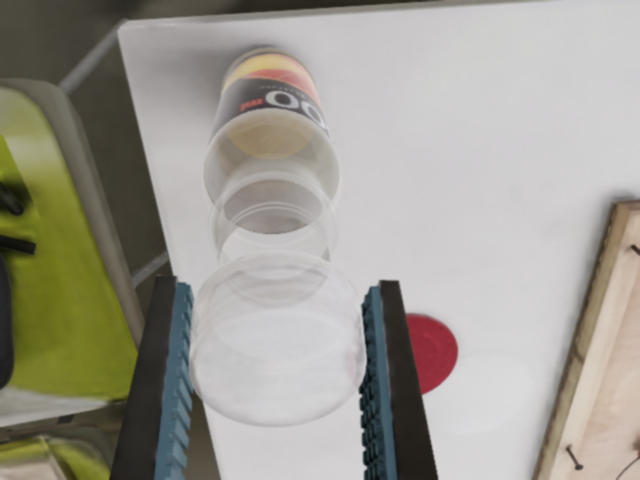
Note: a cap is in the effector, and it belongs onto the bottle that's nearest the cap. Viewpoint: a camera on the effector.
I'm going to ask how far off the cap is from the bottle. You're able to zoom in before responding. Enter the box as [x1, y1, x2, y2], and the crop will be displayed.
[130, 170, 430, 470]
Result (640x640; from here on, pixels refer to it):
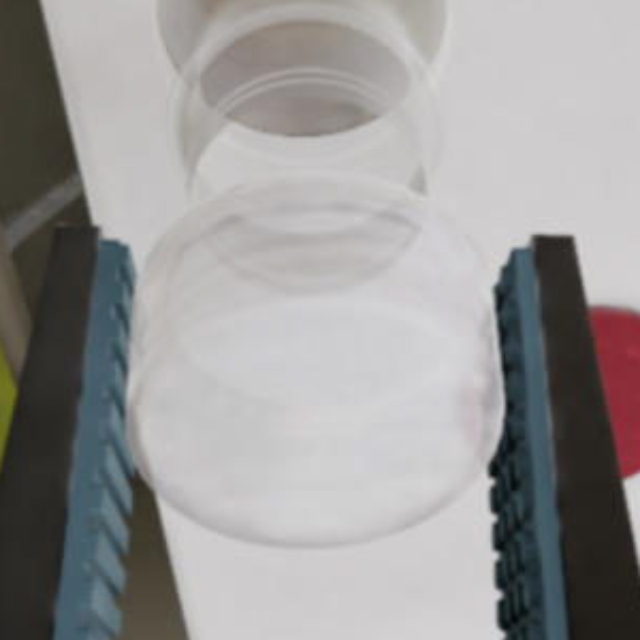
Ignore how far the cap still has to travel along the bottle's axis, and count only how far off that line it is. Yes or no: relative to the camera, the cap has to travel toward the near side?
Yes
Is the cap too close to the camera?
No.
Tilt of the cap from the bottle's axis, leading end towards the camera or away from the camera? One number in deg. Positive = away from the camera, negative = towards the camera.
-5
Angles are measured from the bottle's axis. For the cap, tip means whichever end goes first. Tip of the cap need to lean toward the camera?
No
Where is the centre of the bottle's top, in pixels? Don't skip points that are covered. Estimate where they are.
[309, 190]
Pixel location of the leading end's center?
[314, 306]
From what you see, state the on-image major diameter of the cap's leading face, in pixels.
357
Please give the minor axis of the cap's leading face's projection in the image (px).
263
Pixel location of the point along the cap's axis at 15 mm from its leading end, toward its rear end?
[317, 401]
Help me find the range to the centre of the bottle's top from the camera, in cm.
15.6 cm
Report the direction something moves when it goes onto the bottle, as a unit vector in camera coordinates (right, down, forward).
[-0.08, -0.50, 0.86]
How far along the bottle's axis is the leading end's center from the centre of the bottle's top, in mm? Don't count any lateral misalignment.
25 mm
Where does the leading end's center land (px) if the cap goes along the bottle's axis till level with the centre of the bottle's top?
[312, 193]
